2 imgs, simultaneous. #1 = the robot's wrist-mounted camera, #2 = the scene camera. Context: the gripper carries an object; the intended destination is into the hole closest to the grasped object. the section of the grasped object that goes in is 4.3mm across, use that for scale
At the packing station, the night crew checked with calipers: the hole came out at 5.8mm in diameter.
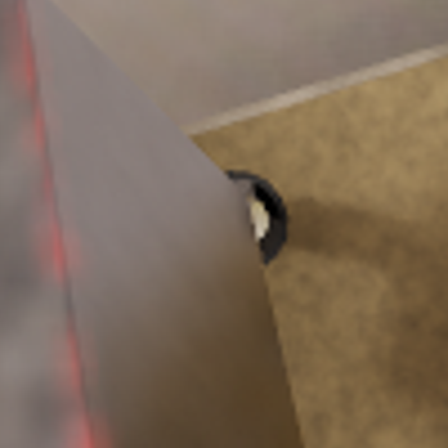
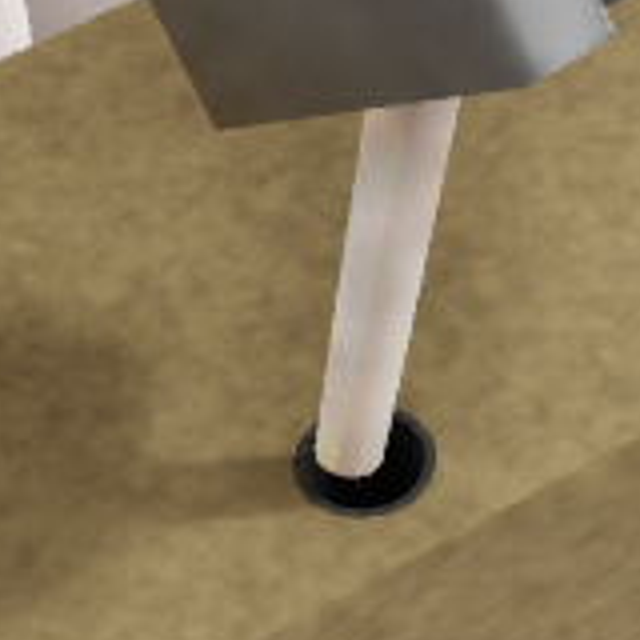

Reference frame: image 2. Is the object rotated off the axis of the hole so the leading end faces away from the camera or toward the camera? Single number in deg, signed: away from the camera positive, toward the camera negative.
-10
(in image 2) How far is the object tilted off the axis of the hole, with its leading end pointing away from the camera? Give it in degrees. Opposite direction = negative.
-10
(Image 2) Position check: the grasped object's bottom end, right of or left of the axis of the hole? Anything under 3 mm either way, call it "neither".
neither
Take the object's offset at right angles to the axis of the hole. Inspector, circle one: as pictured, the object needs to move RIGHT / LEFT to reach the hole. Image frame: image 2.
Right
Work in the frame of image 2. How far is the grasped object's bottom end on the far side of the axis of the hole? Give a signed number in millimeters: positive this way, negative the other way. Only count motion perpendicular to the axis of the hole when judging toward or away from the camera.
-0.5
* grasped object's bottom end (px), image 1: [244, 219]
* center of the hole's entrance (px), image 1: [236, 223]
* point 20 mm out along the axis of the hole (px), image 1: [187, 257]
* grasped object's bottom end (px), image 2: [349, 454]
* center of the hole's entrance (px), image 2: [364, 460]
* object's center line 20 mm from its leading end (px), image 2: [404, 118]
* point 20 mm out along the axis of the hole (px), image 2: [330, 183]
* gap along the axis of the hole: 1.3 mm
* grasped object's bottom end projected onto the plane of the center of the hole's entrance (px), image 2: [351, 470]
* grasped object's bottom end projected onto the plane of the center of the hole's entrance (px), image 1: [247, 217]
